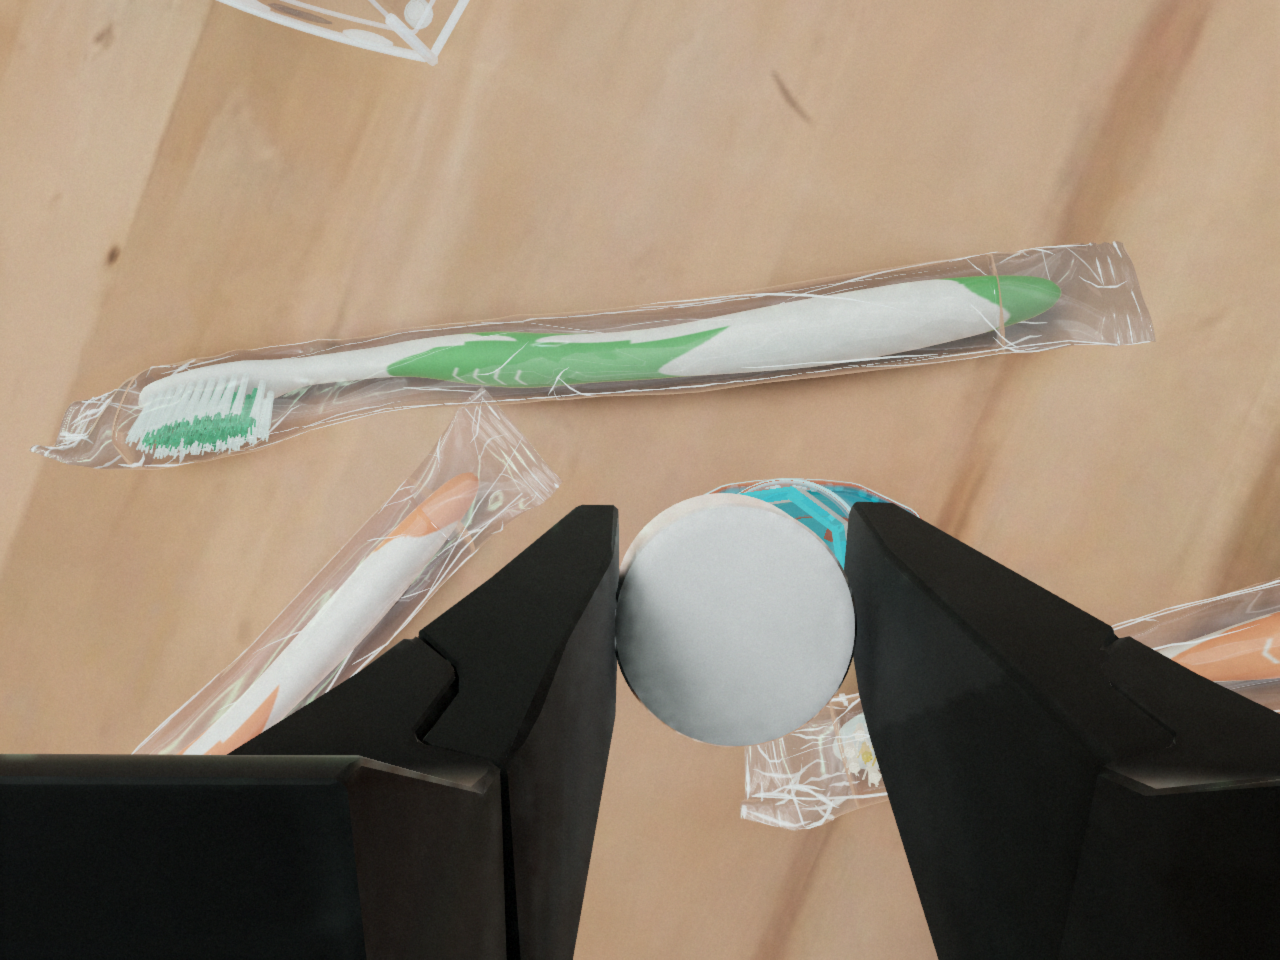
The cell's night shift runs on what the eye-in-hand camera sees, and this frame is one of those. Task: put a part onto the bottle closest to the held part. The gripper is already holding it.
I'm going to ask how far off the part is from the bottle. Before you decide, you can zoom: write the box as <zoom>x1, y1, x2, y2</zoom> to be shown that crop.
<zoom>590, 430, 960, 800</zoom>
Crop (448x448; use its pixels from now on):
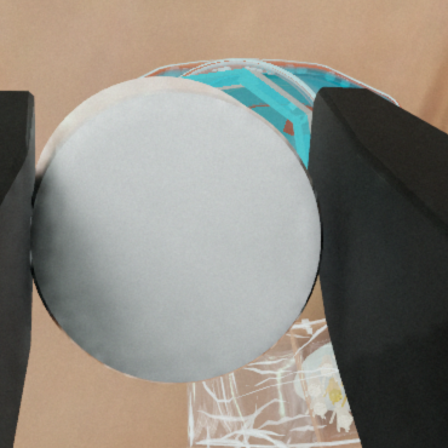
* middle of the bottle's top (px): (220, 164)
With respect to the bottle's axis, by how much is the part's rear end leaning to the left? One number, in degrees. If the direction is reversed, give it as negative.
-12
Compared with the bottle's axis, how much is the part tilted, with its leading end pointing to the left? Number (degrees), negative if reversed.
12
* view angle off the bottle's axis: 7°
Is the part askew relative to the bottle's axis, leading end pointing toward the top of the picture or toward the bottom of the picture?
up
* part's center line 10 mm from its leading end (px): (168, 223)
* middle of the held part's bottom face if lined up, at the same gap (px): (213, 167)
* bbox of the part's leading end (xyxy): [29, 76, 292, 338]
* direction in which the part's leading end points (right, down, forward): [0.02, -0.01, 1.00]
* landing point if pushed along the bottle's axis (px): (170, 202)
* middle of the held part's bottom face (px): (161, 207)
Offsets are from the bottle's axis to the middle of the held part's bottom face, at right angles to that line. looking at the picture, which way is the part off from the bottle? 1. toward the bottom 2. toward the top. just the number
1
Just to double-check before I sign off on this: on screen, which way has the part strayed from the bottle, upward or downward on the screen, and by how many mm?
Downward, 3.6 mm
